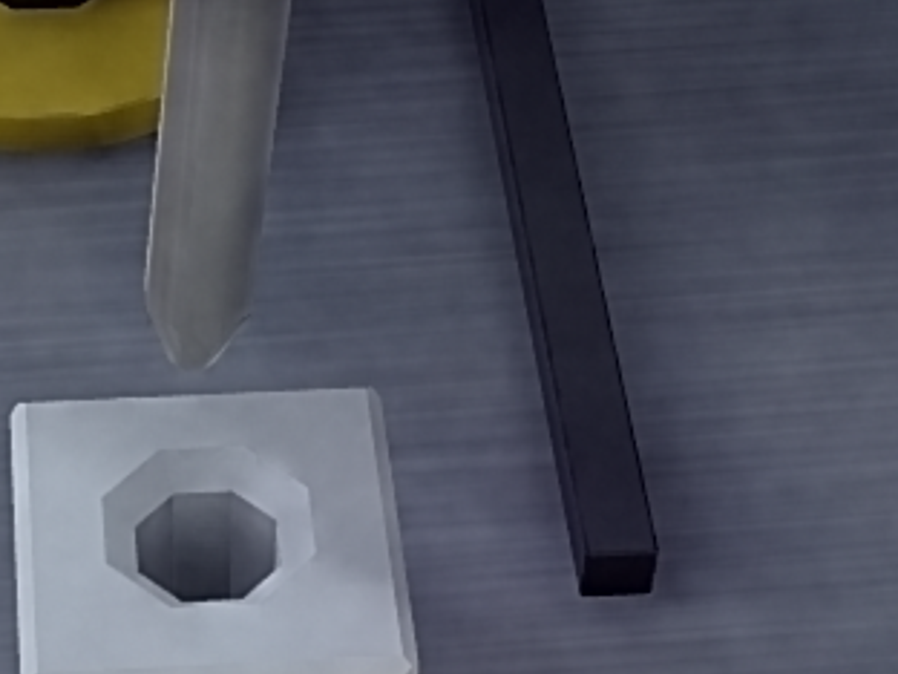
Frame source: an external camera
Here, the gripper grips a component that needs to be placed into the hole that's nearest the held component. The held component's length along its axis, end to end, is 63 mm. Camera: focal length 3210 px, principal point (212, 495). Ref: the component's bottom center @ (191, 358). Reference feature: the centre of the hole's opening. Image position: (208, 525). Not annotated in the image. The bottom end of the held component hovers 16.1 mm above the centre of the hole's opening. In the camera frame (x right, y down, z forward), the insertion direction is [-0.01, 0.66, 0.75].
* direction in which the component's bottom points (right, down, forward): [-0.08, 0.69, 0.72]
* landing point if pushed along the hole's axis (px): (190, 537)
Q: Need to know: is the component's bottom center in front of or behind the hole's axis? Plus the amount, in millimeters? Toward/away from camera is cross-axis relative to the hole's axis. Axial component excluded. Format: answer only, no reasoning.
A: in front, 1 mm
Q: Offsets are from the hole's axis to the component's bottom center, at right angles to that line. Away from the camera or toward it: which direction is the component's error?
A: Toward the camera.
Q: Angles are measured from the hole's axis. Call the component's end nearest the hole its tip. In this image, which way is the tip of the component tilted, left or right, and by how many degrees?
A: Left, 4 degrees
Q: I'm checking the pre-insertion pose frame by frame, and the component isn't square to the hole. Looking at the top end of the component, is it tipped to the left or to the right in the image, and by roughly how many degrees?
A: To the right, about 4°
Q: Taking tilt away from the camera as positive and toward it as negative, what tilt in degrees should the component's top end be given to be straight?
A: -2°
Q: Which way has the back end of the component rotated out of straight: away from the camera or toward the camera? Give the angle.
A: Away from the camera, 2°
